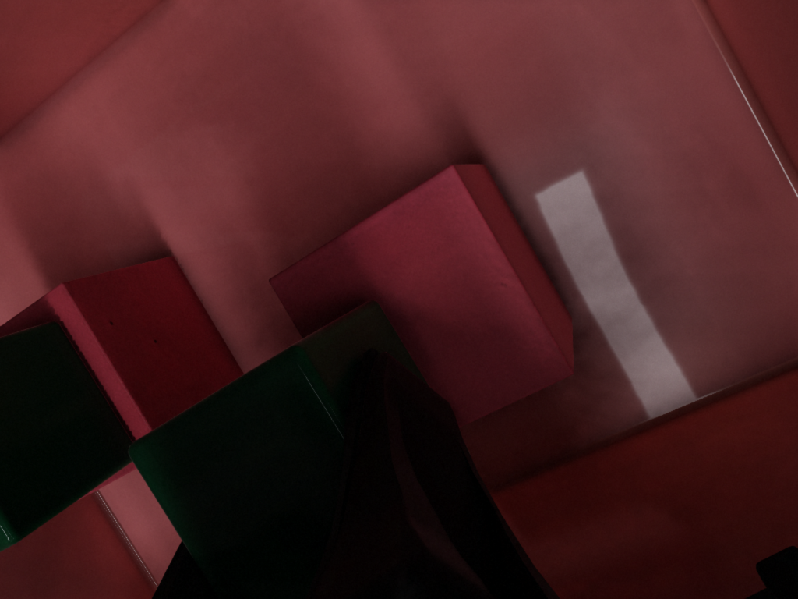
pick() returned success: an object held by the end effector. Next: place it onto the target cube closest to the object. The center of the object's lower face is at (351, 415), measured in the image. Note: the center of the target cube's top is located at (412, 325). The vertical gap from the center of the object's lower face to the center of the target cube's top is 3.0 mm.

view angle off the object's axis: 29°
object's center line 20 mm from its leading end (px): (322, 445)
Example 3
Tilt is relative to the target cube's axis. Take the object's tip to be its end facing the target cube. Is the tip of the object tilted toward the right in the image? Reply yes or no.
yes
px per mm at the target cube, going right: 3.8
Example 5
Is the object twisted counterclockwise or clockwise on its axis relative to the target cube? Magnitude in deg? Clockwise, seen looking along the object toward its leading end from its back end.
2° counterclockwise
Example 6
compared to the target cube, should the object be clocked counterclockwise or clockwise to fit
clockwise
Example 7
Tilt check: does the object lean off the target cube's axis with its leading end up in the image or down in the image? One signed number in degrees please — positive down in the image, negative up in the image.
1
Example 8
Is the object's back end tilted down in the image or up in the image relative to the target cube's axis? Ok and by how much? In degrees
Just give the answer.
1° up
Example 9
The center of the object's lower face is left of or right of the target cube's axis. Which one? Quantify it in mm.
16 mm left
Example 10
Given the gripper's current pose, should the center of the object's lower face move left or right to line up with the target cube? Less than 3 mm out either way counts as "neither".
right
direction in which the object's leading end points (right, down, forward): [0.28, -0.19, 0.94]
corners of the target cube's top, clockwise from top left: (264, 279), (453, 161), (575, 375), (377, 468)
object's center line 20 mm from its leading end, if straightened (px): (325, 446)
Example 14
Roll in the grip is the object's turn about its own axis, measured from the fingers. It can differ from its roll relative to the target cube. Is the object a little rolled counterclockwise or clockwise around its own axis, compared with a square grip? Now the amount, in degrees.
7° clockwise
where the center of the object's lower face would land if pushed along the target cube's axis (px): (355, 411)
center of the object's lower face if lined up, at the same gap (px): (409, 328)
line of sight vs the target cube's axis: 20°
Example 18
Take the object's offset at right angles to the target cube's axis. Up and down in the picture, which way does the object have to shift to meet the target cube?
Up
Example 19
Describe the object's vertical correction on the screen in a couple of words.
Move it up
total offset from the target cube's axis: 30 mm
